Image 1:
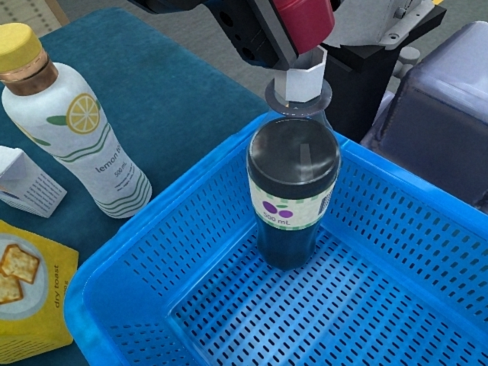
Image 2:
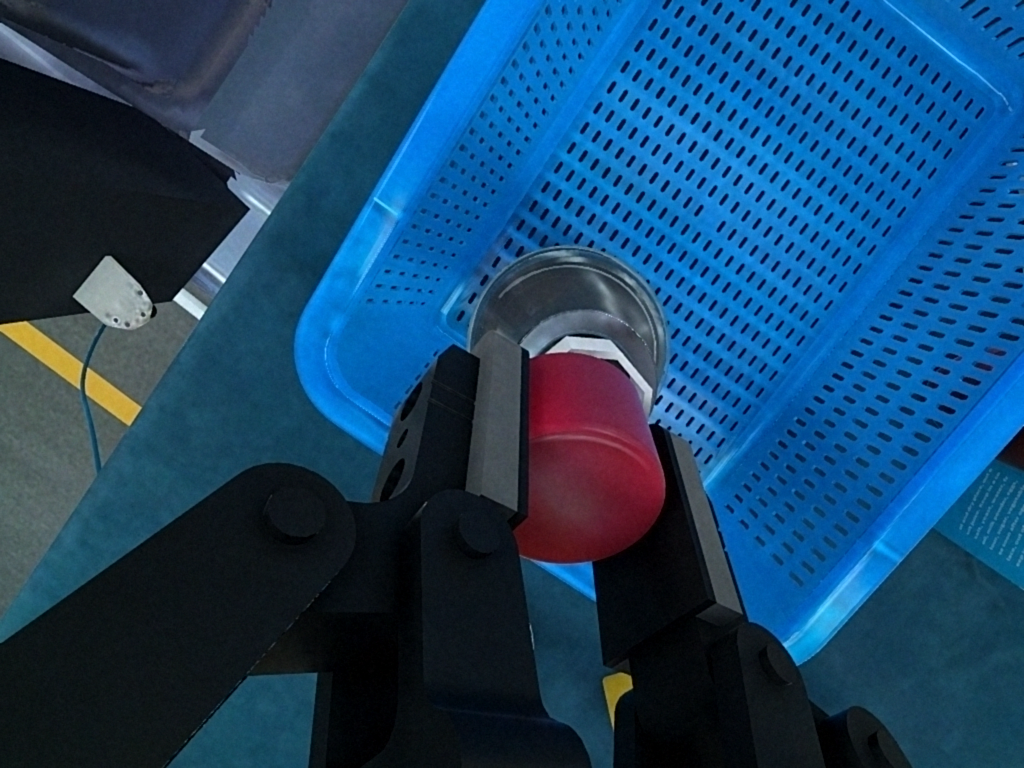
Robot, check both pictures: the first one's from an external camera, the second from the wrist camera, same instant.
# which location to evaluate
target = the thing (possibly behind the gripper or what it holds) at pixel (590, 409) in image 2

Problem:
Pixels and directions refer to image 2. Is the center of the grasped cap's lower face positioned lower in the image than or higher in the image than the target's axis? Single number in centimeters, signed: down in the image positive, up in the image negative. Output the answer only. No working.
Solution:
0.07
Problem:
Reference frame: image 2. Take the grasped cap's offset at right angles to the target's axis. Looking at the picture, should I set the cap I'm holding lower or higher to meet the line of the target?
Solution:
higher
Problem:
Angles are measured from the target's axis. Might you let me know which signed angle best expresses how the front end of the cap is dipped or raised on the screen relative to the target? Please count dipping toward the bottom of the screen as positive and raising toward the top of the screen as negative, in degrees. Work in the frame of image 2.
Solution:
-22°
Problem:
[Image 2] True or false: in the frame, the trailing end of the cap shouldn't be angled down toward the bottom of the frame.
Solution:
True
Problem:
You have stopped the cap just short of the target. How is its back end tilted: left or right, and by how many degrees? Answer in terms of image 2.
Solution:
Right, 2°
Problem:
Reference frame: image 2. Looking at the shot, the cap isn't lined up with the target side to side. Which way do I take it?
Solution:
Right
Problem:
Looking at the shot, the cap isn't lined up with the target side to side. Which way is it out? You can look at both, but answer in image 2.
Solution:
Left
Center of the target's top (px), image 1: (301, 55)
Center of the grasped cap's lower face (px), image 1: (301, 33)
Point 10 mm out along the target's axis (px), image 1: (302, 34)
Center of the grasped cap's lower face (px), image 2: (560, 422)
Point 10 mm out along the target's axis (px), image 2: (595, 423)
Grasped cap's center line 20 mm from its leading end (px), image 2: (570, 501)
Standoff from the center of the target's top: 0.69 cm
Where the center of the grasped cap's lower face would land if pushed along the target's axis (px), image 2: (558, 412)
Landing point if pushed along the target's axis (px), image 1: (300, 47)
